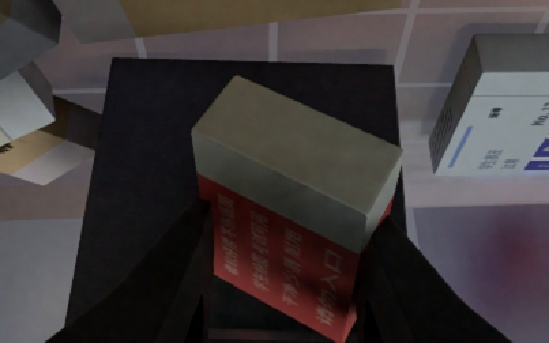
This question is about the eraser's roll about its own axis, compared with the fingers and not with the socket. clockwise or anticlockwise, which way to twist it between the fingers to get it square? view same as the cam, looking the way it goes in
anticlockwise
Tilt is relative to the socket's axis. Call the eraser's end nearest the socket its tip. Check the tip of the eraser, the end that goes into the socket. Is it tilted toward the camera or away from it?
Toward the camera
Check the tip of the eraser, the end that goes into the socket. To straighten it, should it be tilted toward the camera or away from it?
Away from it
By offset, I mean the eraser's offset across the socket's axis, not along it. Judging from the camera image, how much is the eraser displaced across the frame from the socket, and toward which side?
0.8 mm toward the right
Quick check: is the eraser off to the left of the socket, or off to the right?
It's off to the right.
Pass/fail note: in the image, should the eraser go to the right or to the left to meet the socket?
To the left
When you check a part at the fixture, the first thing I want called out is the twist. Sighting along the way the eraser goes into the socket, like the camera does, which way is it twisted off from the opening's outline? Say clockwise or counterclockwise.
clockwise
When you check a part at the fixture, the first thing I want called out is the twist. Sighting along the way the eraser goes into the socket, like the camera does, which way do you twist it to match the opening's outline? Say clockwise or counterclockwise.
counterclockwise
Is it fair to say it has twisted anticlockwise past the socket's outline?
No
